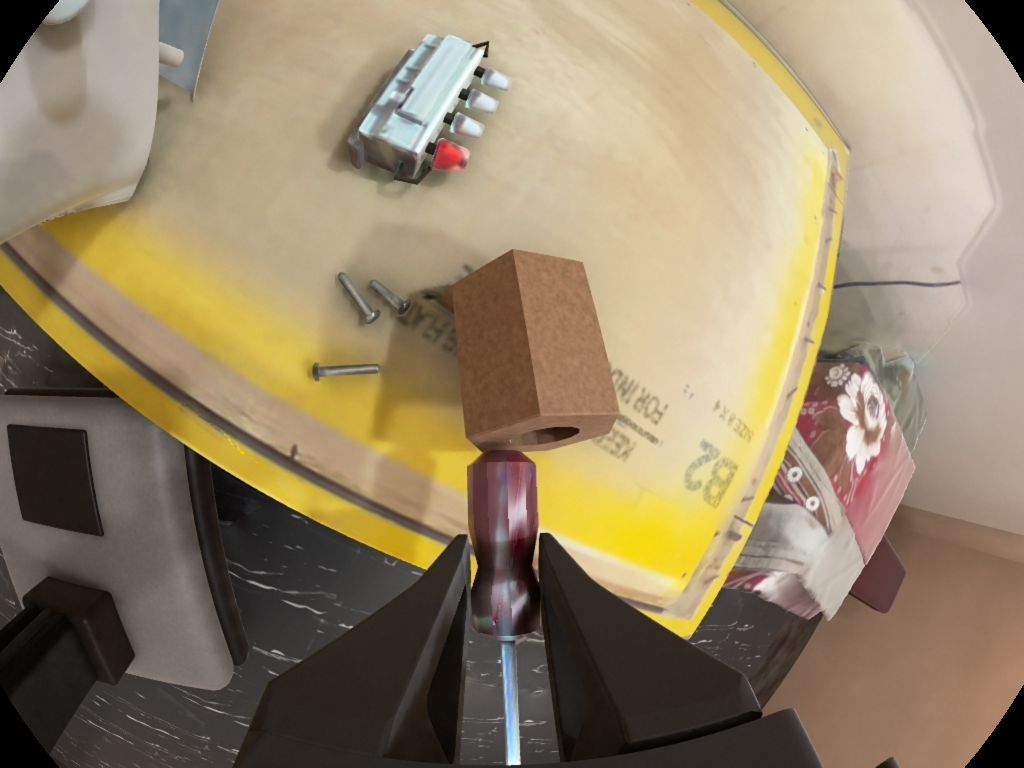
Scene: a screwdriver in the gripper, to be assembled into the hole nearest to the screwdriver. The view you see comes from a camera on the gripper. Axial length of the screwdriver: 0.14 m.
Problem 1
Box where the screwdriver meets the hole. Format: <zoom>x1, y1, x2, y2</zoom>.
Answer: <zoom>320, 390, 680, 750</zoom>
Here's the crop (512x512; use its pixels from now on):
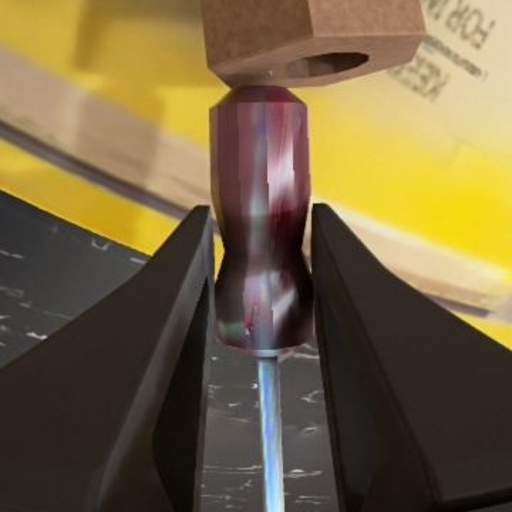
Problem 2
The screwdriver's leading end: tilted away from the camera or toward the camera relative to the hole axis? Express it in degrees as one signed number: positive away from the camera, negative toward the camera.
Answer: -2
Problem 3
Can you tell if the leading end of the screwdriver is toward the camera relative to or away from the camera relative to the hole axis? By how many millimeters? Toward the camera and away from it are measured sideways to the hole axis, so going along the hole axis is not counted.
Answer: away, 1.2 mm
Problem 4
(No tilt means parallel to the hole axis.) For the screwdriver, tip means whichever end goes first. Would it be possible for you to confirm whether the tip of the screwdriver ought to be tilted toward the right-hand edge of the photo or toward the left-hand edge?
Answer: It ought to be tilted toward the left-hand edge.
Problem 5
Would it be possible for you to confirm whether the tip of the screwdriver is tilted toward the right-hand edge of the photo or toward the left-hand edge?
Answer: It is tilted toward the right-hand edge.
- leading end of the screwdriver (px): (258, 89)
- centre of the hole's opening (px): (319, 66)
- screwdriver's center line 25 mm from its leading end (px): (262, 207)
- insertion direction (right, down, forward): [-0.13, -0.93, 0.35]
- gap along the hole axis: 2.8 mm
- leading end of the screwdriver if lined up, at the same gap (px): (321, 79)
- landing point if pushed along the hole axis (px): (256, 76)
